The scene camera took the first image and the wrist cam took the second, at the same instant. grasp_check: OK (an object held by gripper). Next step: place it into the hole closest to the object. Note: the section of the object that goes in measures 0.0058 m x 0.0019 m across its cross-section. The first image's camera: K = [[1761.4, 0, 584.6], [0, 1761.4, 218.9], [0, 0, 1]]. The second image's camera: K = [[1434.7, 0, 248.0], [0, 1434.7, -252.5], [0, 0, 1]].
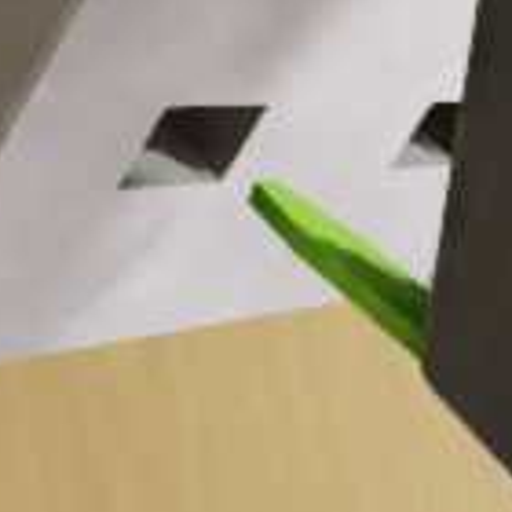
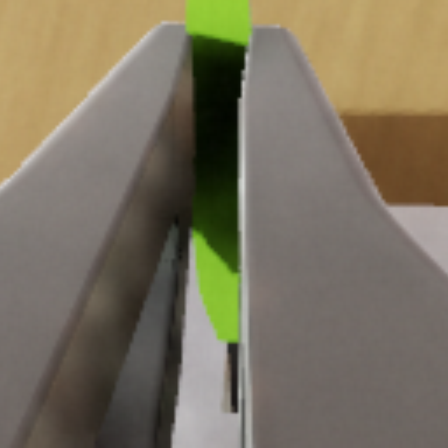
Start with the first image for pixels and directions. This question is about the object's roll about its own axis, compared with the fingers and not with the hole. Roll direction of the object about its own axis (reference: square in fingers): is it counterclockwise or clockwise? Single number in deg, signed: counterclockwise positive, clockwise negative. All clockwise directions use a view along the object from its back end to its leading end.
2.3

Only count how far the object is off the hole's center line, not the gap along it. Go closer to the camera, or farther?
Closer.

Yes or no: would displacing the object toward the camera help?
Yes

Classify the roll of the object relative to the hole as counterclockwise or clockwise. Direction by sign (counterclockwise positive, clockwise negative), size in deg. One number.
2.4

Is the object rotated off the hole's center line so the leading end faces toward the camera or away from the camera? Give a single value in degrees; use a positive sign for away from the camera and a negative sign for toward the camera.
4.2

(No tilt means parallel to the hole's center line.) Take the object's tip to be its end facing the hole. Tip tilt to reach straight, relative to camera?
4.2° toward the camera.

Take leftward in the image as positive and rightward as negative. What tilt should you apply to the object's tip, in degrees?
-5.7°

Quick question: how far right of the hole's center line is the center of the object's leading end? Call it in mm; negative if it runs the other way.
1.2

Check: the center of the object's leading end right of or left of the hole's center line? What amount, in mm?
right, 1.2 mm
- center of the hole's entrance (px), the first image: [195, 146]
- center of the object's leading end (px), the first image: [259, 189]
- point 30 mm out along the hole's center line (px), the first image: [461, 419]
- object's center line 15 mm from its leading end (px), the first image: [395, 300]
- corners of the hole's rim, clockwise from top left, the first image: [166, 106], [268, 105], [221, 182], [116, 190]
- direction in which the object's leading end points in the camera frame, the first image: [-0.74, -0.55, 0.38]
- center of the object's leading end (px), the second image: [230, 331]
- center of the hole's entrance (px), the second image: [289, 376]
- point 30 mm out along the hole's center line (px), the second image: [278, 113]
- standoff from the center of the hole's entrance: 3.7 mm
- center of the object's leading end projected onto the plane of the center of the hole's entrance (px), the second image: [232, 360]
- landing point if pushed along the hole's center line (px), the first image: [229, 159]
